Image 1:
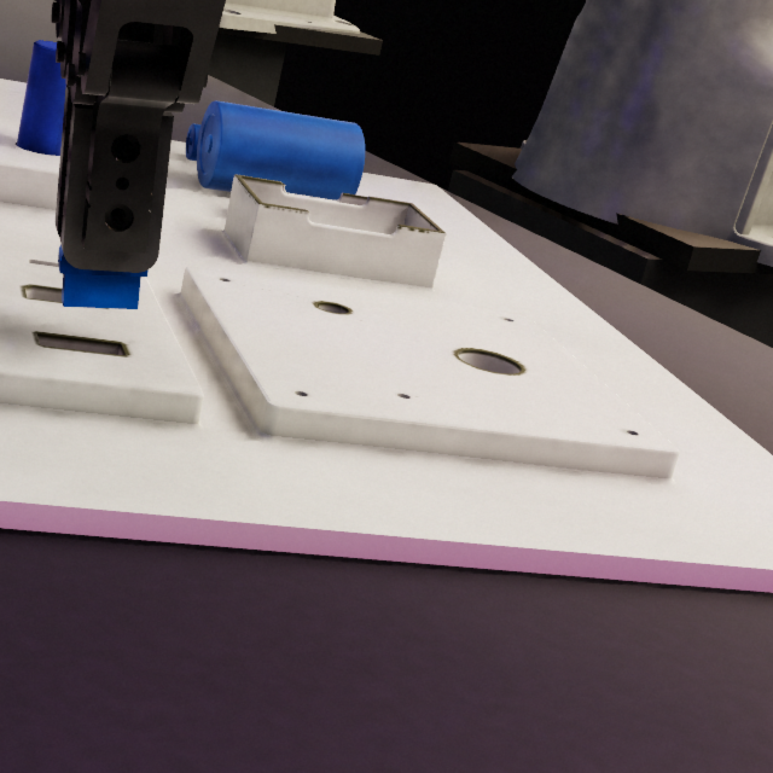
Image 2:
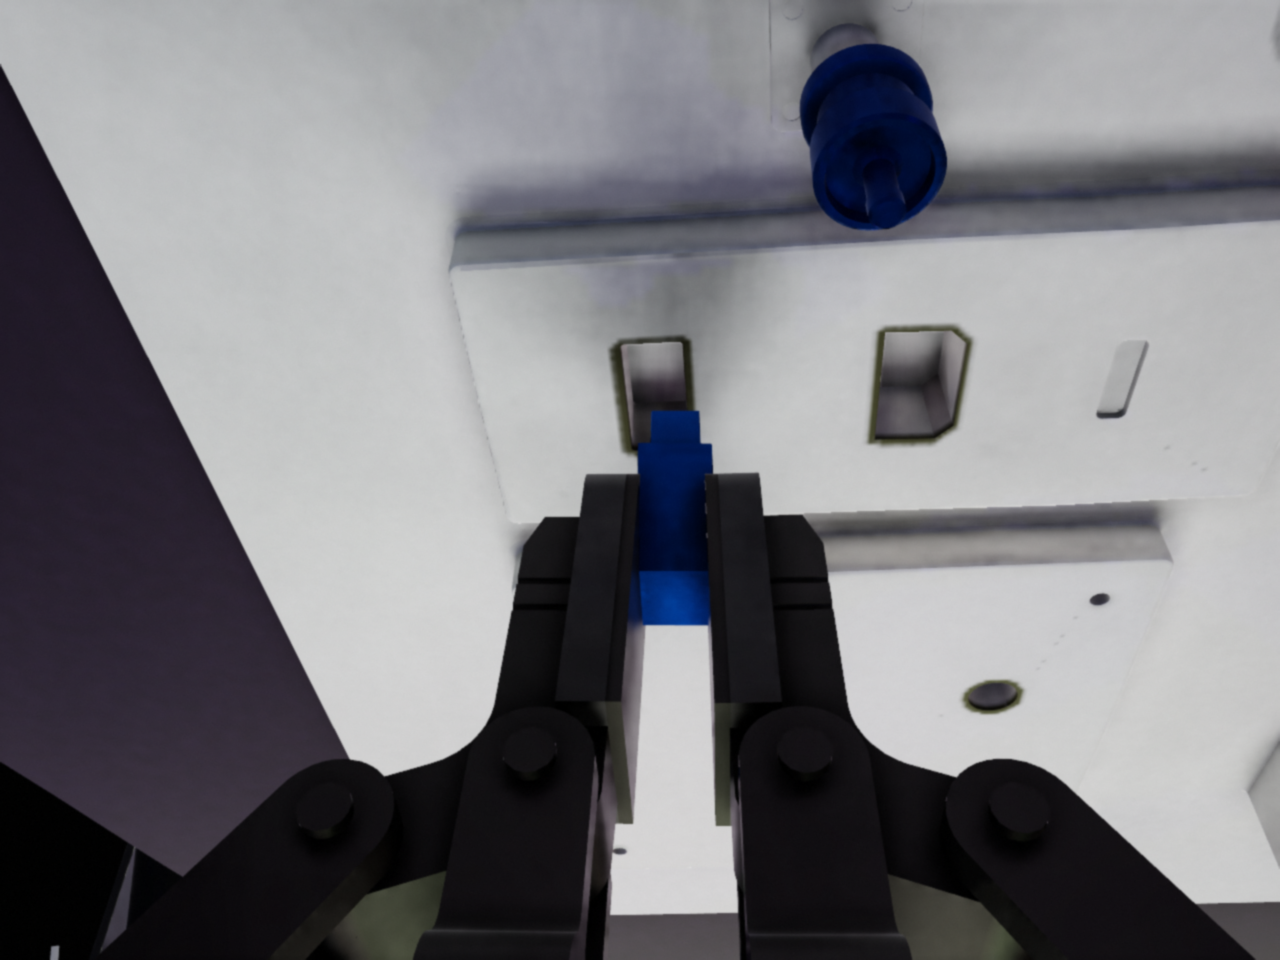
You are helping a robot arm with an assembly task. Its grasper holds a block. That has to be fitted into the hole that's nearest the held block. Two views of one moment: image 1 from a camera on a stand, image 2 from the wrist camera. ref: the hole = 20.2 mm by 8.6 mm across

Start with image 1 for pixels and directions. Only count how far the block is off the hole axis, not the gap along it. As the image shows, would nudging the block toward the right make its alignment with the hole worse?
Yes

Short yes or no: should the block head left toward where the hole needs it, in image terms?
Yes

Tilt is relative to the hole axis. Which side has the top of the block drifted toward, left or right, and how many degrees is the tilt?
Left, 5°

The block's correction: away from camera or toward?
Toward the camera.
